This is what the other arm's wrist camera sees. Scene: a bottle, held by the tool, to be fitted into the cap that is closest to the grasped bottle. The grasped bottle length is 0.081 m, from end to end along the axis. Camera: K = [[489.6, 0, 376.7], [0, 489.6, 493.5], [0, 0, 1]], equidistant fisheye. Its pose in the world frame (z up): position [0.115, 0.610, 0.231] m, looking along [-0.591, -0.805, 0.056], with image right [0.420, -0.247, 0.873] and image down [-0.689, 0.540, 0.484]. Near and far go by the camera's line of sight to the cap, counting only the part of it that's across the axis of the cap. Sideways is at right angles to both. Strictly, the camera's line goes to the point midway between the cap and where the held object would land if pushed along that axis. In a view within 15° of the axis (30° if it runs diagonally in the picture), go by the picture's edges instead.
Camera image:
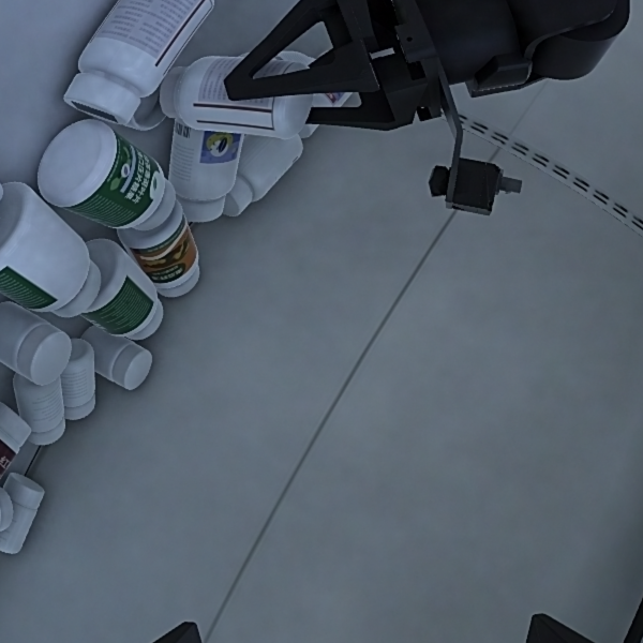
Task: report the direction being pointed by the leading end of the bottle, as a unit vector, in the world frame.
[-0.18, 0.07, -0.98]
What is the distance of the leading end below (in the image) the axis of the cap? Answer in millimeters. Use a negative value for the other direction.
-9
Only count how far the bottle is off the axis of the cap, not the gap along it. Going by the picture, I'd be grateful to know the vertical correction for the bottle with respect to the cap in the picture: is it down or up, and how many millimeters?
Down, 9 mm
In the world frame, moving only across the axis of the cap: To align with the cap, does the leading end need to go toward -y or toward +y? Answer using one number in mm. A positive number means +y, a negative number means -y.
6
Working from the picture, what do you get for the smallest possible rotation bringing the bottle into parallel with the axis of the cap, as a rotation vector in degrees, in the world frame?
[-4, -11, 0]
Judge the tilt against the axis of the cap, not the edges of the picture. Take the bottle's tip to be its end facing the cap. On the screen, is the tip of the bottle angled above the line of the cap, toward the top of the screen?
No
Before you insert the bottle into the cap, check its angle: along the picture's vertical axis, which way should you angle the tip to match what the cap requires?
Up
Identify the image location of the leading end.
[176, 92]
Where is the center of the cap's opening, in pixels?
[154, 101]
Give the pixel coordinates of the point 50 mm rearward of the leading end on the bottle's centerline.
[249, 96]
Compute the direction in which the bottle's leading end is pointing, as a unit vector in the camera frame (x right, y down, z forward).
[-0.95, -0.31, 0.00]
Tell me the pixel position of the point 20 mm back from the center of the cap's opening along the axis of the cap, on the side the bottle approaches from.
[178, 107]
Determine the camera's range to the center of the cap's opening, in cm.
33.4 cm
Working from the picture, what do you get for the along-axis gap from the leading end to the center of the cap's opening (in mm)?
9 mm
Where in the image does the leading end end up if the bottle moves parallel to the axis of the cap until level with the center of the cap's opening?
[164, 89]
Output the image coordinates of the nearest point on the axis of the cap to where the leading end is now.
[165, 103]
